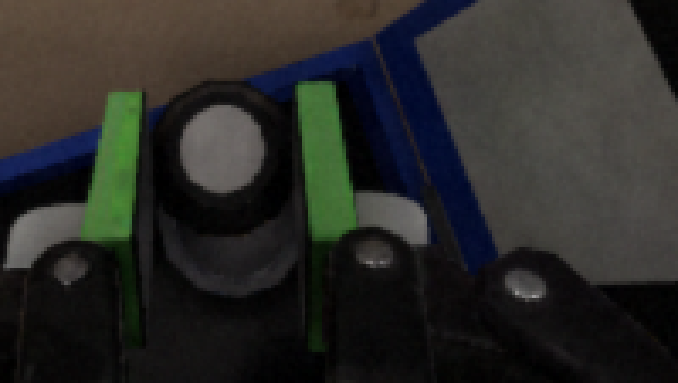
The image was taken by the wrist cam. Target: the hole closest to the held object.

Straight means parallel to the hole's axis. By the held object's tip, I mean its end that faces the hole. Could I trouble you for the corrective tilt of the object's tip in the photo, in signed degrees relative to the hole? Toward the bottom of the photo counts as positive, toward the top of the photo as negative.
-3°
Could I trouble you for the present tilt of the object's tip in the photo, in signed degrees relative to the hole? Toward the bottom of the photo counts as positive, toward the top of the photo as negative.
+3°
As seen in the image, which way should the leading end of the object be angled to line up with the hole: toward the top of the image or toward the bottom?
top
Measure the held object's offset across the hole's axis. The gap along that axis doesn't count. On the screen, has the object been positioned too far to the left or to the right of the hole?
It has been positioned too far to the left.
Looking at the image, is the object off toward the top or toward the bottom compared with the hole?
It's off toward the top of the image.
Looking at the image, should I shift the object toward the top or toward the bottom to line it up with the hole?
Shift it toward the bottom of the image.
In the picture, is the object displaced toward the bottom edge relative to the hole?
No
